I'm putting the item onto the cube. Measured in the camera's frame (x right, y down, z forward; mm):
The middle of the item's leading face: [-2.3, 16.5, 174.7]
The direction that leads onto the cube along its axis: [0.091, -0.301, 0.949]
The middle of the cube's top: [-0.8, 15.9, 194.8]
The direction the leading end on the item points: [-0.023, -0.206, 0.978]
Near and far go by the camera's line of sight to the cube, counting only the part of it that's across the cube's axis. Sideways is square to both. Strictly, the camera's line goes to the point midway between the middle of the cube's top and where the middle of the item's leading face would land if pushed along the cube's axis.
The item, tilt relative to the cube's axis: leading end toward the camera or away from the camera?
away

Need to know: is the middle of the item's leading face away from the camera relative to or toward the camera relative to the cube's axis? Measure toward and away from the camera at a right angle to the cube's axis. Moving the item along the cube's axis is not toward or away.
toward

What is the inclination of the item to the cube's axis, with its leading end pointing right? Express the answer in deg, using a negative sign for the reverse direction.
-5.0
